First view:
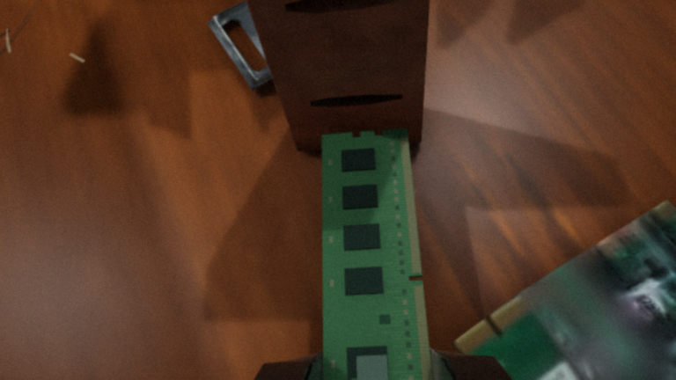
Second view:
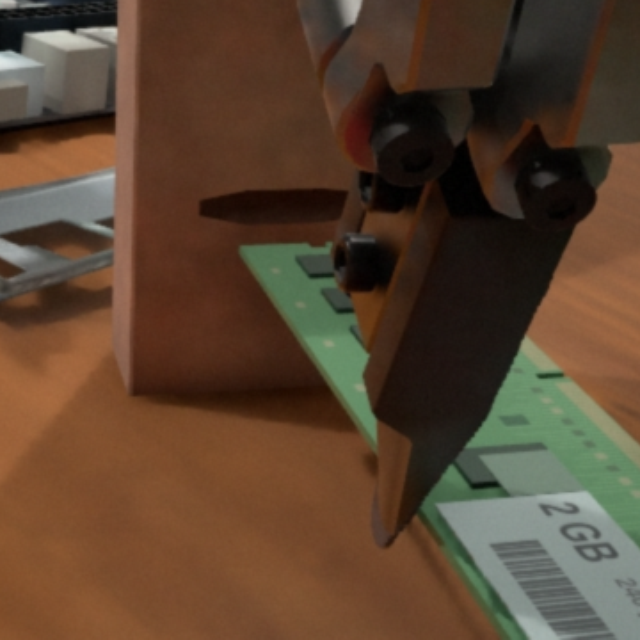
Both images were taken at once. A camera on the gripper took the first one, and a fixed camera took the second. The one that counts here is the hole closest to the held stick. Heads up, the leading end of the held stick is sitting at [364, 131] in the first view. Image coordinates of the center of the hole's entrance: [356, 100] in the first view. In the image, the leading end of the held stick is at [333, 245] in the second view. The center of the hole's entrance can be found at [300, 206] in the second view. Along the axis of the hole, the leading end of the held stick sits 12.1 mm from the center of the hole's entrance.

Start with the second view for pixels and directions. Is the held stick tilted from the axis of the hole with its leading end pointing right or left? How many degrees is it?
0°
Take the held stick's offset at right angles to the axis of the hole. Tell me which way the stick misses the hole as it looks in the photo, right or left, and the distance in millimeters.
Right, 2 millimeters
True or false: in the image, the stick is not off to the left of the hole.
True
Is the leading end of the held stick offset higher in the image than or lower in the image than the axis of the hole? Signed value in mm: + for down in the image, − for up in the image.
2
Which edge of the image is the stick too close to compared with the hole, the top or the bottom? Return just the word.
bottom
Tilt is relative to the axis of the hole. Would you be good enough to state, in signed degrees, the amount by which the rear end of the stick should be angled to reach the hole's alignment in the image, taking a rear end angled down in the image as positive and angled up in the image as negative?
+3°
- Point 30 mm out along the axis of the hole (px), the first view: [358, 174]
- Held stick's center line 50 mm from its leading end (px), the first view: [369, 265]
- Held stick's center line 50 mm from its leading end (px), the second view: [436, 369]
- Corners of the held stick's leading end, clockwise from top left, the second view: [238, 244], [425, 238], [425, 246], [238, 252]
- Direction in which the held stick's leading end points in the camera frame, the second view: [-0.25, -0.34, 0.91]
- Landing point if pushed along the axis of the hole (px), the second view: [313, 218]
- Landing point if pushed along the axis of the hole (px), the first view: [363, 103]
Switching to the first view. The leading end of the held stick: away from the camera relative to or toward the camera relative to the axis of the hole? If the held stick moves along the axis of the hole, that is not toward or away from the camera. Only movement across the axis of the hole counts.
Away
